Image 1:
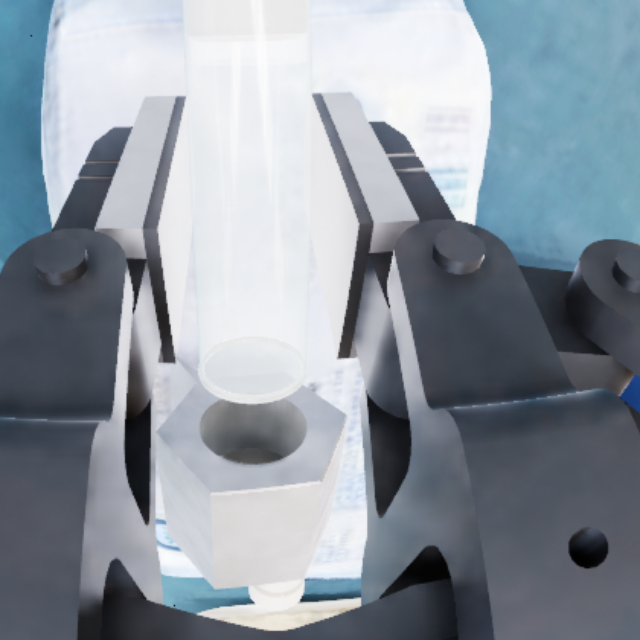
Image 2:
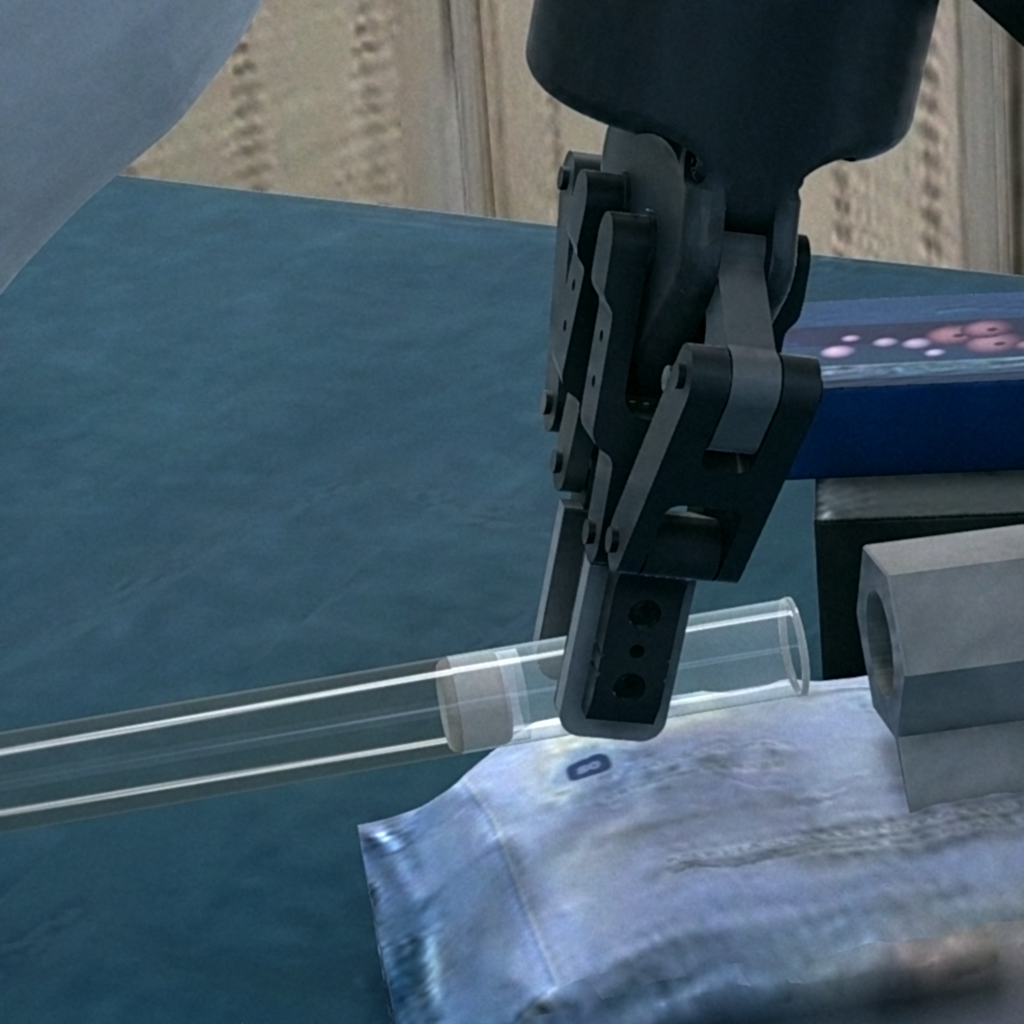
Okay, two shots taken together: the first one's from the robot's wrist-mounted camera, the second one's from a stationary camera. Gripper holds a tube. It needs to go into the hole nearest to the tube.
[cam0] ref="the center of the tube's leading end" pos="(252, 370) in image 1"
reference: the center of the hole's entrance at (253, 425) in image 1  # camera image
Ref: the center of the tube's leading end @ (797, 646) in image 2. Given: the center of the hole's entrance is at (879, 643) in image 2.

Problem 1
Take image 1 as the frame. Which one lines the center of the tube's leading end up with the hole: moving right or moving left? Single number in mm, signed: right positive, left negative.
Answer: 0.4
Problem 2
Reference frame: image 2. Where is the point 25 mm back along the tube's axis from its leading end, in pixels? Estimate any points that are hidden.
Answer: (678, 666)
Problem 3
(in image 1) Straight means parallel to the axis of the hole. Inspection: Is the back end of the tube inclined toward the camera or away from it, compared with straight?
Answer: The back end is inclined 2° away from the camera.
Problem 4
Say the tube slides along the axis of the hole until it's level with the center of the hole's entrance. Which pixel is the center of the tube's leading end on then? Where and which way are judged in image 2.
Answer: (880, 635)
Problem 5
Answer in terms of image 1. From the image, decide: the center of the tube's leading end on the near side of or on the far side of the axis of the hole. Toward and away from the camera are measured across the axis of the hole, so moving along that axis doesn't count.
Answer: Near side
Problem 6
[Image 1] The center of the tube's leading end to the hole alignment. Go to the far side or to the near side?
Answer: Far side
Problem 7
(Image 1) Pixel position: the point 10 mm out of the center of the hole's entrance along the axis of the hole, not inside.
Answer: (254, 391)
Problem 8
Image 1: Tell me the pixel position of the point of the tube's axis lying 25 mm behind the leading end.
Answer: (251, 253)
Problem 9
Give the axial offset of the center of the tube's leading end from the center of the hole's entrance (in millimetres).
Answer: 17.3
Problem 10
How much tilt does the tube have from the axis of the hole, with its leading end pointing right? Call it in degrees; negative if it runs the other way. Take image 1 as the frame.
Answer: 1
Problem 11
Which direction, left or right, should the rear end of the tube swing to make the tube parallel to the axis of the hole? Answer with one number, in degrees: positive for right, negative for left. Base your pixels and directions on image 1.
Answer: 1
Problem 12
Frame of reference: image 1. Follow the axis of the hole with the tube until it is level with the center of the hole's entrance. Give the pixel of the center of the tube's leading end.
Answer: (251, 432)
